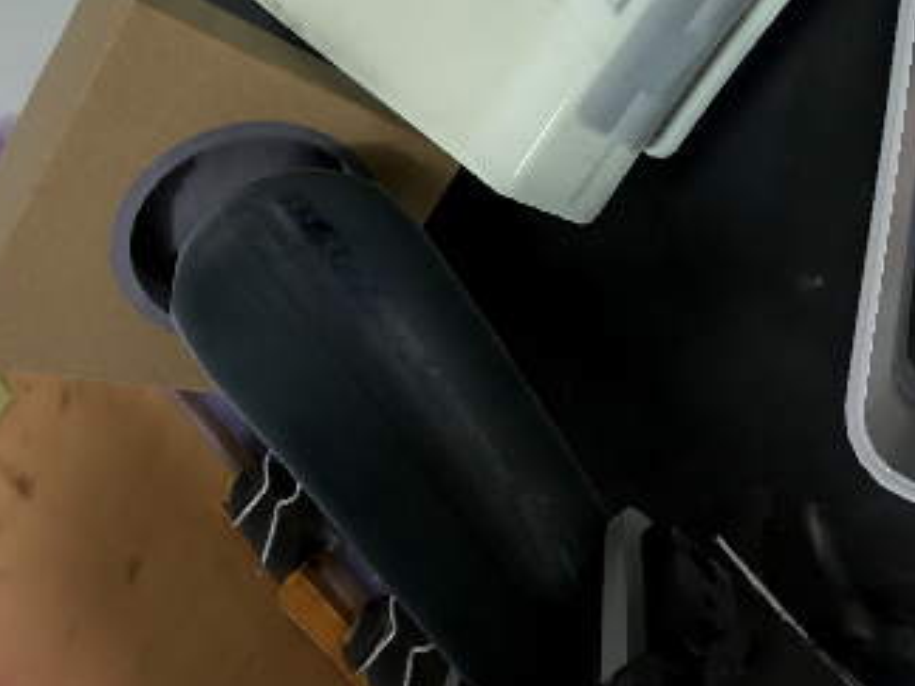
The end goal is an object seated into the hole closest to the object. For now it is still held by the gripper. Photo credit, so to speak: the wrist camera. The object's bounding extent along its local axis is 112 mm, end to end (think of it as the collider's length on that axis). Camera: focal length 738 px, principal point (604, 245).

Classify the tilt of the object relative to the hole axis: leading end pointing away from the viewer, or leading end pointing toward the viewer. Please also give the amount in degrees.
toward, 22°
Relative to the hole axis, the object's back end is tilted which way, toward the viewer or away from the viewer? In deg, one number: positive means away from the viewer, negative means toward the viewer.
22
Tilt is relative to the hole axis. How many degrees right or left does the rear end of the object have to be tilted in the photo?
5° left.
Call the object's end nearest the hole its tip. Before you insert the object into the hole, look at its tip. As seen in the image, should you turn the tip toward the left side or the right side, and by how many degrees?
The right side, 5 degrees
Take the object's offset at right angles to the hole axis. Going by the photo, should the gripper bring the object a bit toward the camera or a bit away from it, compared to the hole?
A bit away from the camera, 8 mm.
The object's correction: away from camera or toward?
Away from the camera.
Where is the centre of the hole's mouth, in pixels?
(259, 238)
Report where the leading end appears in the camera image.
(269, 233)
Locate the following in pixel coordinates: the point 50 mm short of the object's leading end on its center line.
(400, 406)
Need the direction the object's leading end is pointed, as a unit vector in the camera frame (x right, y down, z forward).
[-0.65, -0.70, 0.29]
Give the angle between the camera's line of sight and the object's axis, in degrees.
57°
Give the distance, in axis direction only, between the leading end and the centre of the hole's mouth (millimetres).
11 mm
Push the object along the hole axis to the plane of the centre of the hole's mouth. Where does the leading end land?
(255, 208)
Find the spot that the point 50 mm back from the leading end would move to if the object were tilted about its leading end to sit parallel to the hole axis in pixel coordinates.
(353, 375)
